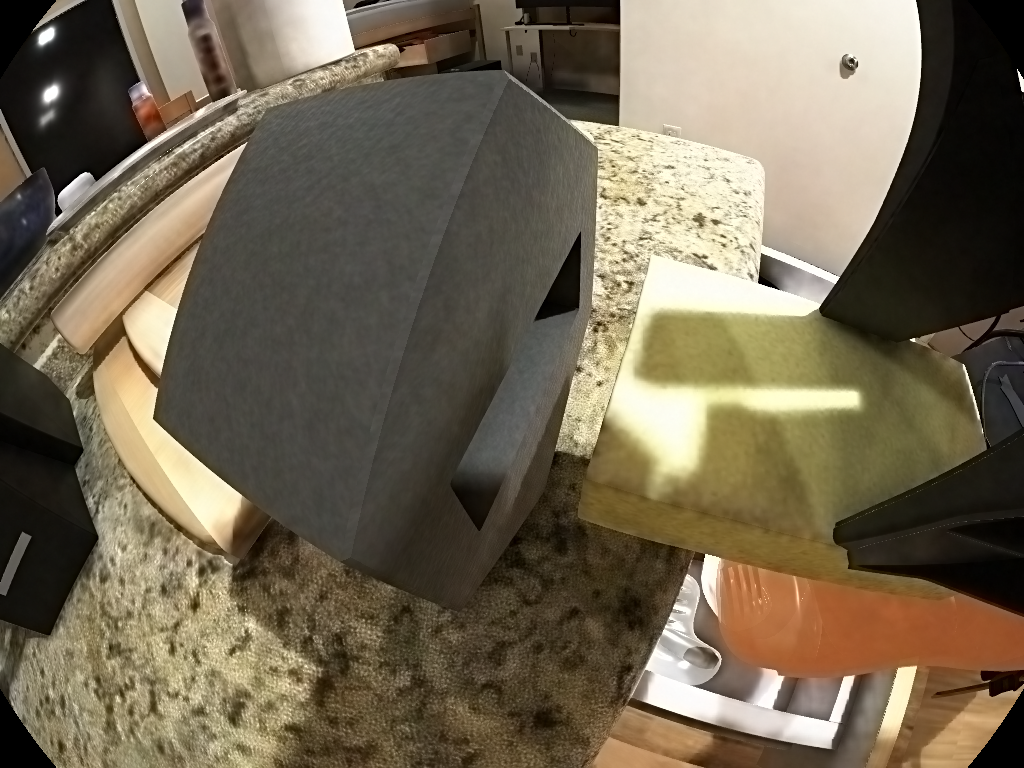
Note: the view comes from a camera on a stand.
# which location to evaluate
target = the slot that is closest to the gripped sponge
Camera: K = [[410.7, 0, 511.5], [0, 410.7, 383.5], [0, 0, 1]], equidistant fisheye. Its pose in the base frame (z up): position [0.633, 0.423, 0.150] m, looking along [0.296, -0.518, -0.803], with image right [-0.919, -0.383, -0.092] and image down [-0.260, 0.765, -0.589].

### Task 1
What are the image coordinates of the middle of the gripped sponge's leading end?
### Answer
[620, 373]
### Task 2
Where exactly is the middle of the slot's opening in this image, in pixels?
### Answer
[535, 368]
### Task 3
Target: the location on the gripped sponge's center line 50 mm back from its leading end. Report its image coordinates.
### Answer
[808, 427]
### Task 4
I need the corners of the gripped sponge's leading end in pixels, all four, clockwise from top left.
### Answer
[650, 253], [639, 315], [574, 519], [582, 478]
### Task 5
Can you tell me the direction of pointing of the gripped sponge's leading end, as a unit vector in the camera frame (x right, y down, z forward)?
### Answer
[-0.92, -0.26, 0.29]
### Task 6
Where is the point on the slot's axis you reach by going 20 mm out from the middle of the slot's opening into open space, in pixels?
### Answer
[621, 391]
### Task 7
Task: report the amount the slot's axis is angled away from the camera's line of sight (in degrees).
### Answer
75°
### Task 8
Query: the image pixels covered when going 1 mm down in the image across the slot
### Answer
4.4
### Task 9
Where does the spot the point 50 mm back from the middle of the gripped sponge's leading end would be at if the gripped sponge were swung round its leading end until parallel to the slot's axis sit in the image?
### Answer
[809, 427]
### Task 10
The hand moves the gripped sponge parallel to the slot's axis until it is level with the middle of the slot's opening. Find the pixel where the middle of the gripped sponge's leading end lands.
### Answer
[548, 354]
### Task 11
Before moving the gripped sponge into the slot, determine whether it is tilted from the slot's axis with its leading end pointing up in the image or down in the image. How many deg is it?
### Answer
0°
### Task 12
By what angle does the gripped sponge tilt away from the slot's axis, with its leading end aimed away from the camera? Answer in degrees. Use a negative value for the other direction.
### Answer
-1
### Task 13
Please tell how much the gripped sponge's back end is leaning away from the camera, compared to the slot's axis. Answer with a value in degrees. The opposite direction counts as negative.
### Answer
+1
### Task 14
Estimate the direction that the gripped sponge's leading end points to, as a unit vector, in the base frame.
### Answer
[1.00, 0.00, 0.01]
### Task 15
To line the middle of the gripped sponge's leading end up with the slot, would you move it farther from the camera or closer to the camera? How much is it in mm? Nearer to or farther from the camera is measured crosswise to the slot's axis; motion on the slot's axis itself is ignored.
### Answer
closer, 9.0 mm
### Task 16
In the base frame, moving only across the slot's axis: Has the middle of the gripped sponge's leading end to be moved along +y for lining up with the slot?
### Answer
yes
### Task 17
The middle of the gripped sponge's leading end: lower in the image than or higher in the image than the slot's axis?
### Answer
higher
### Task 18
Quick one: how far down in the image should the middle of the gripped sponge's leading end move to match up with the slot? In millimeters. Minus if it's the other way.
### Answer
+3.9
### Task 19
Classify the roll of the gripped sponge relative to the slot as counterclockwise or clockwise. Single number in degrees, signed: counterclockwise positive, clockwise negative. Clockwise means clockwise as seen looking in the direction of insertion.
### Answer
0
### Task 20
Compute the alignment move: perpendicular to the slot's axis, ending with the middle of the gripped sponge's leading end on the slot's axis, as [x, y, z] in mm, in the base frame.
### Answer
[0.0, 8.6, 4.8]
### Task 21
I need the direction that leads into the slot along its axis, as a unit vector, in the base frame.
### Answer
[1.00, 0.00, 0.00]
